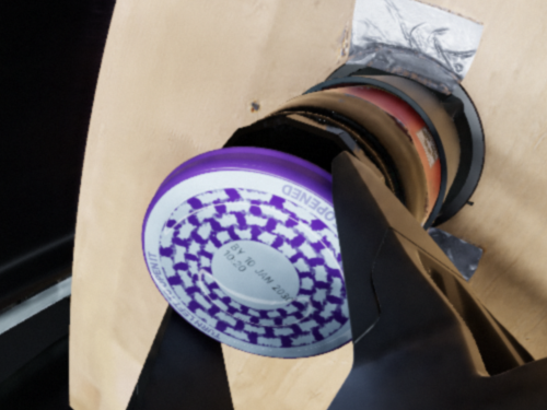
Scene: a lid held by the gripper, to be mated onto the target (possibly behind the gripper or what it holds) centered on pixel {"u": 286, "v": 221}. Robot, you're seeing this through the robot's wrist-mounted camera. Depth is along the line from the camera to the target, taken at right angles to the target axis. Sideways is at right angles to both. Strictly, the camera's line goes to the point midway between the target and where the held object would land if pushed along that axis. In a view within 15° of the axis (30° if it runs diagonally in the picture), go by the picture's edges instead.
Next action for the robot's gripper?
Swing the lid's tail end 18 degrees toward the top of the picture, pivoting on its leading end. Shift the lid 0.0046 m toward the top of the picture and 0.0046 m nearer to the camera. Then push it straight on.
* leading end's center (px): (261, 261)
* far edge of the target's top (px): (226, 268)
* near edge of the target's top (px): (364, 159)
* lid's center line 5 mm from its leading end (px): (256, 273)
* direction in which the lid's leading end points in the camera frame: [0.28, -0.63, 0.73]
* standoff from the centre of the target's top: 0.0145 m
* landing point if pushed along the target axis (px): (285, 241)
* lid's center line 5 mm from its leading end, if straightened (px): (252, 268)
